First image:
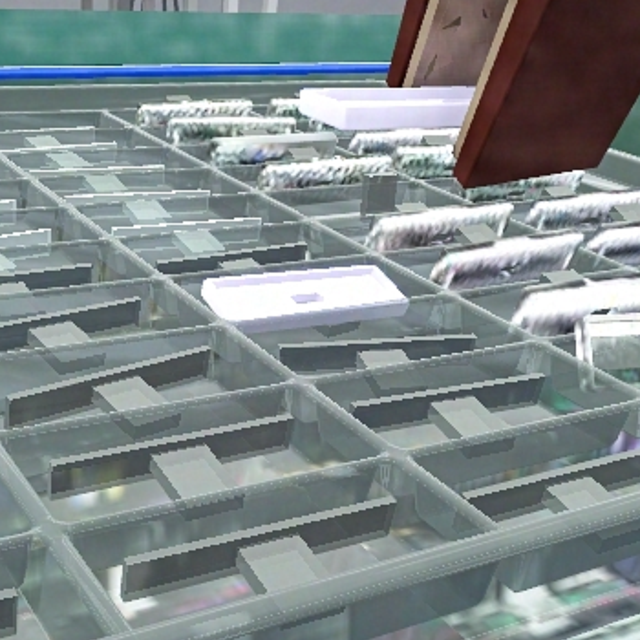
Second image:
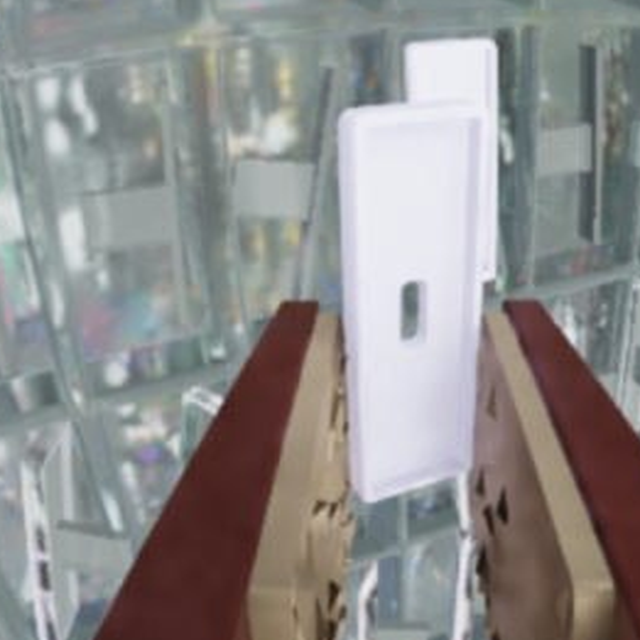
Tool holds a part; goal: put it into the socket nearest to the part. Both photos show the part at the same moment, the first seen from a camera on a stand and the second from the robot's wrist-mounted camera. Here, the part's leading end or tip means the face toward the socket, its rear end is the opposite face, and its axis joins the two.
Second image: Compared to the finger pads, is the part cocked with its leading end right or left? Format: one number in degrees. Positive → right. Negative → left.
-26
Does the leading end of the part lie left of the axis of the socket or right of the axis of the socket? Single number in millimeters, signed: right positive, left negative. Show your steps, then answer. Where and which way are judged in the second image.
Leading end at (405, 307), socket at (314, 197)
Gap along the axis ≈ 33.6 mm
Pushed straight in, it lands at (281, 205)
Its miss has a component of 33.4 px left
Scale that way ≈ 7.55 px/mm
Offset = 33.4 / 7.55 = 4.4 mm
=> -4.4
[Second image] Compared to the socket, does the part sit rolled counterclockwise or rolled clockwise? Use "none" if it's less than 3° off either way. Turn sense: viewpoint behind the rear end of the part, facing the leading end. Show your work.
Across its leading end, its midline runs from (342, 321) to (464, 294)
Matched to the socket, that would run from (342, 322) to (464, 293)
So it's rolled about 1° clockwise
=> none
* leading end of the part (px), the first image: (428, 118)
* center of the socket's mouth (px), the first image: (383, 331)
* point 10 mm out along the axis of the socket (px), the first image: (390, 270)
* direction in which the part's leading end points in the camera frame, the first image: [-0.08, 0.91, 0.40]
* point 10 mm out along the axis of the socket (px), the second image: (345, 219)
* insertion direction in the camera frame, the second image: [-0.45, -0.44, 0.78]
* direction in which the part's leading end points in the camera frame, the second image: [-0.45, -0.44, 0.78]
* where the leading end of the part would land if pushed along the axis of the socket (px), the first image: (401, 341)
